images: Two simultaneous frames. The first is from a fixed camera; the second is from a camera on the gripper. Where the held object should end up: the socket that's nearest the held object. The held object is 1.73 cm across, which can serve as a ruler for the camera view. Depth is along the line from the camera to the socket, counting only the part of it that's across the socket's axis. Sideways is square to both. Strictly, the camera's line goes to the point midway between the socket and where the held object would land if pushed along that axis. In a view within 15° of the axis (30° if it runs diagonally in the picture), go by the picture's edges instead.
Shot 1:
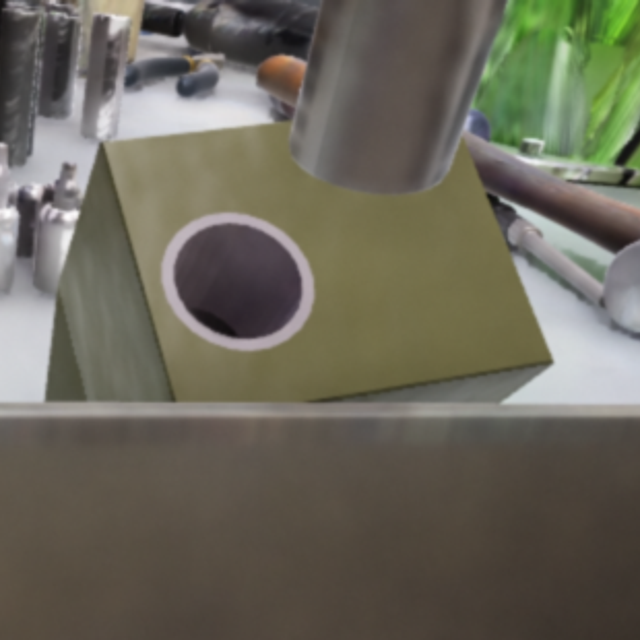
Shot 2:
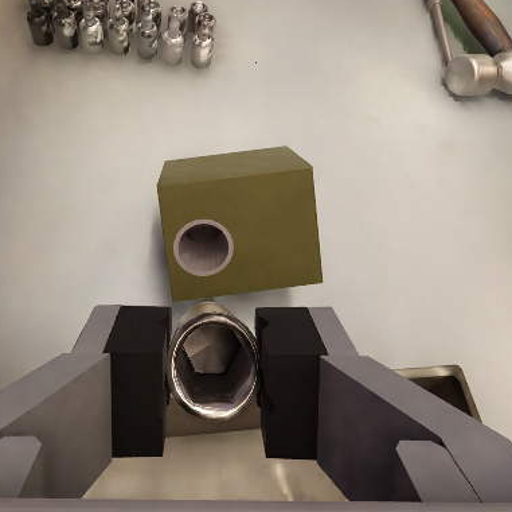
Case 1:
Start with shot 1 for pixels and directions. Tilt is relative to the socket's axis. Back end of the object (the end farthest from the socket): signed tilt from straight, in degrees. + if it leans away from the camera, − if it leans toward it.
22°

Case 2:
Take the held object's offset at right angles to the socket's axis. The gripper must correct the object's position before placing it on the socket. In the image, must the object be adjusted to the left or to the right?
To the left

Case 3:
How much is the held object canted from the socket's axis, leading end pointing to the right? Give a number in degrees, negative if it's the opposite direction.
17

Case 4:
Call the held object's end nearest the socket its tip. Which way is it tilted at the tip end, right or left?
right

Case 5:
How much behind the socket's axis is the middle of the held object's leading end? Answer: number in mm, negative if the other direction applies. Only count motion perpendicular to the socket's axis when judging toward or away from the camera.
-5.9
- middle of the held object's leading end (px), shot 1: [366, 159]
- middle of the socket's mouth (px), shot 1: [238, 280]
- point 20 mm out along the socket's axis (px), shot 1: [284, 204]
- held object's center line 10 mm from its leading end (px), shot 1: [391, 69]
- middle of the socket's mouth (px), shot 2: [203, 247]
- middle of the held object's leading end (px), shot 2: [207, 333]
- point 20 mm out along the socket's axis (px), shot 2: [204, 272]
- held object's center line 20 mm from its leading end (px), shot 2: [209, 343]
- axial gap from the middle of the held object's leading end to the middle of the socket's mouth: 41.4 mm
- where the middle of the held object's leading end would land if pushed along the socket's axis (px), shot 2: [204, 267]
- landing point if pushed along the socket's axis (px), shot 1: [249, 328]
